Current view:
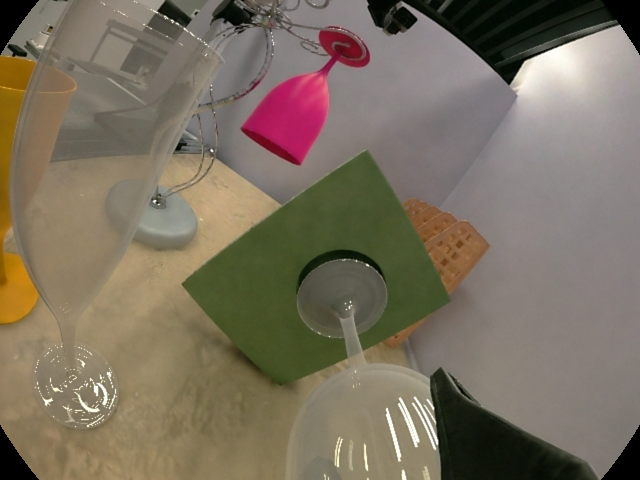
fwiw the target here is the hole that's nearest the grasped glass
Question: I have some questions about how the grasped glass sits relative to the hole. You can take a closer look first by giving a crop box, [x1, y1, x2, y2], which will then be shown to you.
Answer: [180, 160, 500, 480]
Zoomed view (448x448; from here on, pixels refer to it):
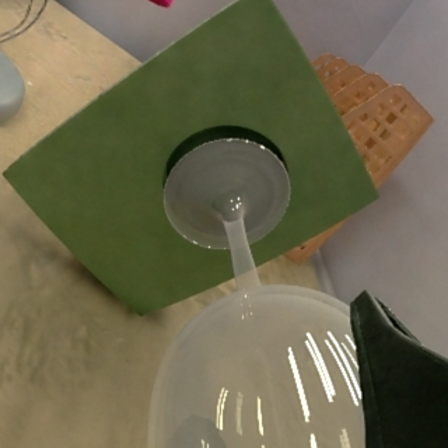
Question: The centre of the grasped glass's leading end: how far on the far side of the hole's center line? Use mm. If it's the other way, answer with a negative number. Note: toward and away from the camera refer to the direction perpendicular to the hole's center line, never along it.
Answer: 4
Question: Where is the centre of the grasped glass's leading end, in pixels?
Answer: [227, 197]
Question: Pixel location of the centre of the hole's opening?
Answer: [226, 185]
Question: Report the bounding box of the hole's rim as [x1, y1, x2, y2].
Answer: [162, 125, 289, 235]
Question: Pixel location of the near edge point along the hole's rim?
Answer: [221, 125]
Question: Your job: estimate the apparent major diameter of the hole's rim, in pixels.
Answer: 126 px
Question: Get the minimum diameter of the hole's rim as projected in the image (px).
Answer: 109 px
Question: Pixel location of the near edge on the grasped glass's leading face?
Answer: [222, 138]
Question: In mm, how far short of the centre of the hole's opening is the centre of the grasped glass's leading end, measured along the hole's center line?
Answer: 6 mm
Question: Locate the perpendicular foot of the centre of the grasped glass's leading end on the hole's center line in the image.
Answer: [226, 191]
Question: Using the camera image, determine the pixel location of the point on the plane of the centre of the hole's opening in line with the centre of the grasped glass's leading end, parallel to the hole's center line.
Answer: [227, 191]
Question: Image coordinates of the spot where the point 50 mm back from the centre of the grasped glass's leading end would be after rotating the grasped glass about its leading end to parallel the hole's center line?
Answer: [232, 257]
